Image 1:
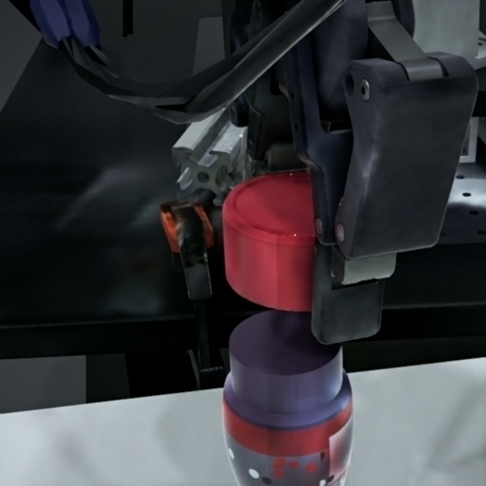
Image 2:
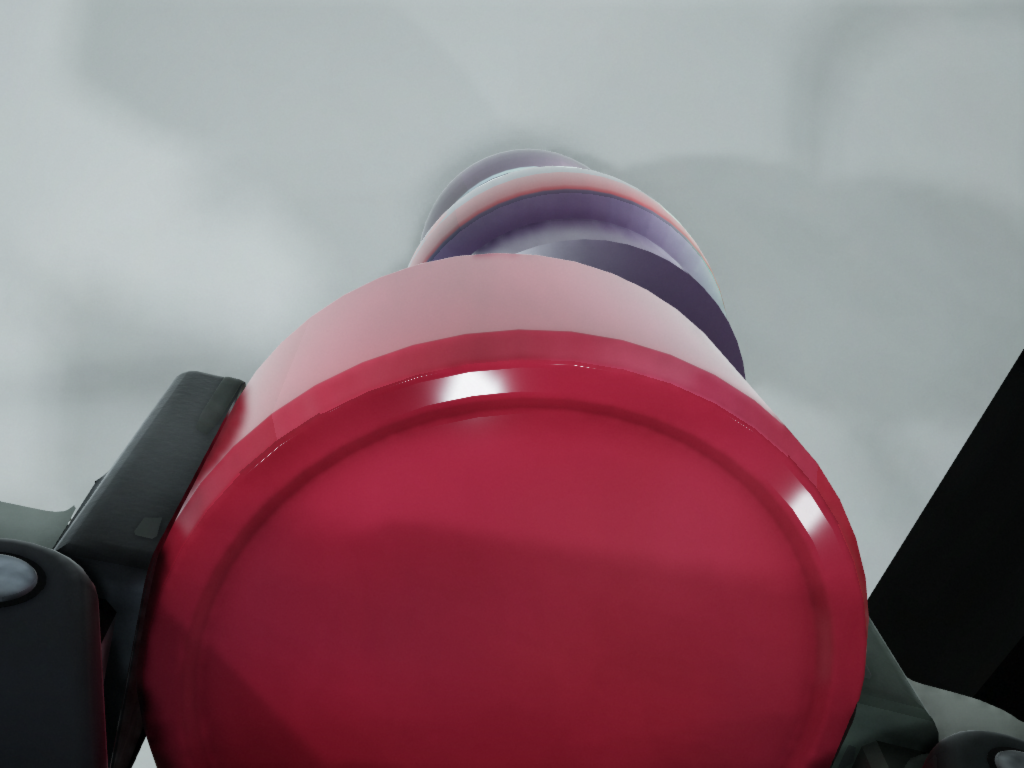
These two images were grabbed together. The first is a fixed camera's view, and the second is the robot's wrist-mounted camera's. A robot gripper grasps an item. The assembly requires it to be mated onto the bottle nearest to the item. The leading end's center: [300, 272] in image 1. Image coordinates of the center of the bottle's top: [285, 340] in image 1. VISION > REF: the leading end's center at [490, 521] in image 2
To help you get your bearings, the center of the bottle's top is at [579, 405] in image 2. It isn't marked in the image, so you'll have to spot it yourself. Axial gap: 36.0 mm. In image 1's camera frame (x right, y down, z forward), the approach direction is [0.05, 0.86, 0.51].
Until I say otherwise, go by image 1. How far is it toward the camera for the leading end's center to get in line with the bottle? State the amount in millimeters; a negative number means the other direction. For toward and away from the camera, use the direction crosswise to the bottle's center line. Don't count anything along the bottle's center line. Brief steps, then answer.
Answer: Image 1: leading end at [300, 272], bottle at [285, 340]
Image 2: leading end at [490, 521], bottle at [579, 405]
Let g be the gap along the axis, d the offset away from image 1's camera, and s the offset to the right in image 1
s ≈ 6.2 mm
In image 1 it looks 23.0 mm out along the axis: 0.8 g + 0.6 d - 0.01 s = 23.0
In image 2 it looks -11.0 mm across the axis (right is positive): 0.62 d - 0.78 s = -11.0
Solving: g = 36.3 mm, d = -9.9 mm
Answer: -9.9
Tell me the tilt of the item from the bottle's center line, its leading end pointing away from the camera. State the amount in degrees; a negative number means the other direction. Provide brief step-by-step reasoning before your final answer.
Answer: Leading end at [300, 272]
20 mm back along its center line: [300, 220]
If it were straight, that would be at [299, 222]
The difference has a component of 1.6 px away from the camera
At about 1.49 px/mm, that's 1.6 / 1.49 = 1.1 mm
Its tail end leans asin(1.1 / 20) = 3° that way, so its leading end points toward the camera
Answer: -3
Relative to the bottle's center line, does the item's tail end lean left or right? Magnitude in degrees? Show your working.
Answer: Leading end at [300, 272]
20 mm back along its center line: [300, 220]
If it were straight, that would be at [299, 222]
The difference has a component of 1.1 px right
At about 3.0 px/mm, that's 1.1 / 3.0 = 0.4 mm
Its tail end leans asin(0.4 / 20) = 1° that way, so its leading end points left
Answer: 1° right
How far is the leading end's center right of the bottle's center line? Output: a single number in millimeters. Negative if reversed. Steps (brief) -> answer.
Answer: Leading end at [300, 272], bottle at [285, 340]
Gap along the axis ≈ 36.0 mm
Pushed straight on, it lands at [302, 356]
Its miss has a component of 17.0 px right
Scale that way ≈ 2.73 px/mm
Offset = 17.0 / 2.73 = 6.2 mm
Answer: 6.2
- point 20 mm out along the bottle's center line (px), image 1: [283, 295]
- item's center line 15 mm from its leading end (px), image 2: [500, 605]
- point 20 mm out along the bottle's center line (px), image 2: [597, 462]
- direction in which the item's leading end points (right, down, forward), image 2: [-0.07, -0.33, 0.94]
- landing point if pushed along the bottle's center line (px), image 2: [485, 404]
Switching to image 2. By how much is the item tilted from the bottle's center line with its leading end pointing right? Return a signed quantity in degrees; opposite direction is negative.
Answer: -1
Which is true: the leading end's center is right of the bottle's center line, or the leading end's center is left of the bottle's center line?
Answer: left
